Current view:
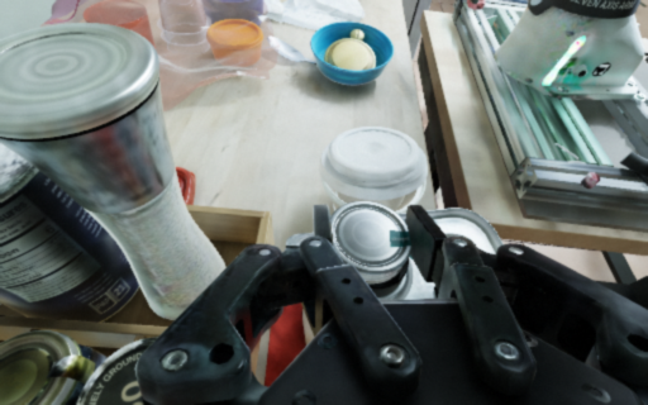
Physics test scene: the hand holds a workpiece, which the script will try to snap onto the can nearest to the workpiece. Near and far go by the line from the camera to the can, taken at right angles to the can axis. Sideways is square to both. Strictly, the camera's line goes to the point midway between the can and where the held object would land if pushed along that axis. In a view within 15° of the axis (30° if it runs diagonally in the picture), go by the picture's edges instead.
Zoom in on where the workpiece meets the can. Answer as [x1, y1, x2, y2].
[290, 200, 450, 360]
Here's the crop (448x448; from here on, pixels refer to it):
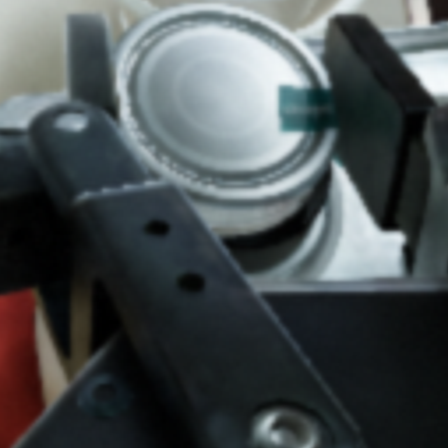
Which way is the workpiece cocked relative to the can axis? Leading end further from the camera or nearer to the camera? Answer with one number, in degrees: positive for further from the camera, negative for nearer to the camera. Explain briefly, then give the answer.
If it were straight, the workpiece would be seen about 32° from end-on
It's seen about 34° from end-on
Its back end leans 34 - 32 = 2° further from the camera, so its leading end points nearer to the camera
Final answer: -2
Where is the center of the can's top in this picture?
(232, 152)
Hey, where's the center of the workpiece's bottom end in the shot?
(208, 133)
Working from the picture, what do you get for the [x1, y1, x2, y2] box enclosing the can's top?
[131, 68, 332, 250]
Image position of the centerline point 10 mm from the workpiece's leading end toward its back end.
(219, 103)
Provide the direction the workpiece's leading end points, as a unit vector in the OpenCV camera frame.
[-0.10, 0.63, 0.77]
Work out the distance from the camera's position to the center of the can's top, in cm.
17.7 cm
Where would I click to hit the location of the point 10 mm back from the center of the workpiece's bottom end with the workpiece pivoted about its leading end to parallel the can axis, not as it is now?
(218, 105)
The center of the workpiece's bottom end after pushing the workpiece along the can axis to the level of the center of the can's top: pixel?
(205, 140)
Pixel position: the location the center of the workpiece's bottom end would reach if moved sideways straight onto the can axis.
(235, 145)
